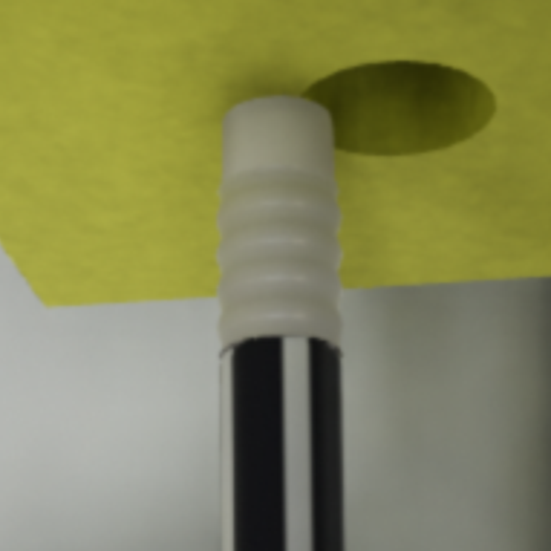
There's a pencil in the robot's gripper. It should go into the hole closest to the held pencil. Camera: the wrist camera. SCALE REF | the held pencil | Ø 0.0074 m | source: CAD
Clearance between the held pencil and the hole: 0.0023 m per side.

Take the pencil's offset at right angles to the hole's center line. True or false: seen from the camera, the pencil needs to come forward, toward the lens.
False
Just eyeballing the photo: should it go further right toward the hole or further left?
It should go further right.
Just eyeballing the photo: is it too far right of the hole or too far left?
It's too far left.
